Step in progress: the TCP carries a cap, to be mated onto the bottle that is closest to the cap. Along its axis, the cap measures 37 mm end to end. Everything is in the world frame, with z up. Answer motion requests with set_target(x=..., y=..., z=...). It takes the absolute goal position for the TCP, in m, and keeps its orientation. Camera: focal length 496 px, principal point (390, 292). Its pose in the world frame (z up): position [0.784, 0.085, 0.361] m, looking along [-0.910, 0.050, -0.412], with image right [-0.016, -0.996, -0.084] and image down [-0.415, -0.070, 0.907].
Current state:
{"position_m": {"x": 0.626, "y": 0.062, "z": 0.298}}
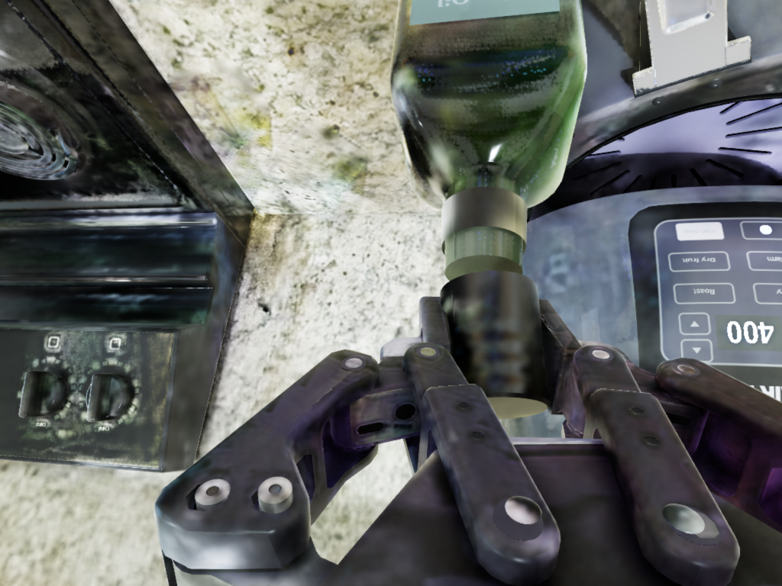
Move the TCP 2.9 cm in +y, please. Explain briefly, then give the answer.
Now at {"x": 0.626, "y": 0.062, "z": 0.298}
Move by {"x": 0.000, "y": 0.029, "z": 0.000}
x: 0.626 + 0.000 = 0.626
y: 0.062 + 0.029 = 0.091
z: 0.298 + 0.000 = 0.298
Answer: set_target(x=0.626, y=0.091, z=0.298)
